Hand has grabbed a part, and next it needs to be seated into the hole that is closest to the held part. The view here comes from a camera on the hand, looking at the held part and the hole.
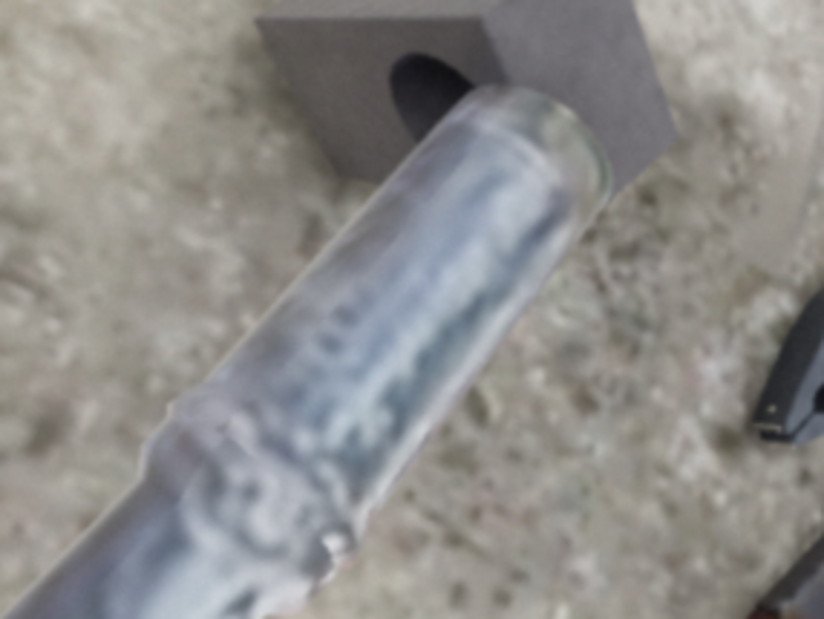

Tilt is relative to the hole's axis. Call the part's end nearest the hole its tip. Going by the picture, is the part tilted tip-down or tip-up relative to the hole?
tip-up

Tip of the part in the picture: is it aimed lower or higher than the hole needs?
higher

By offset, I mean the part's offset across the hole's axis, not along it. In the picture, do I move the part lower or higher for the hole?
Move it higher in the picture.

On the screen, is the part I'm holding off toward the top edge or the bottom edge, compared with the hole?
bottom

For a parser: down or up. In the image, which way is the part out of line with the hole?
down

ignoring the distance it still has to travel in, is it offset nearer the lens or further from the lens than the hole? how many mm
nearer the lens, 19.5 mm

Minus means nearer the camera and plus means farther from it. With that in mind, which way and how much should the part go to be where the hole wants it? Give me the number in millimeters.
+19.5 mm

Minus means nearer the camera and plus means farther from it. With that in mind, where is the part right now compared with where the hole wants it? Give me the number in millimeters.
-19.5 mm

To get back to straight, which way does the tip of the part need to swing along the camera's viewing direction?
Toward the camera

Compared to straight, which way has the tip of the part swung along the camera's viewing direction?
Away from the camera
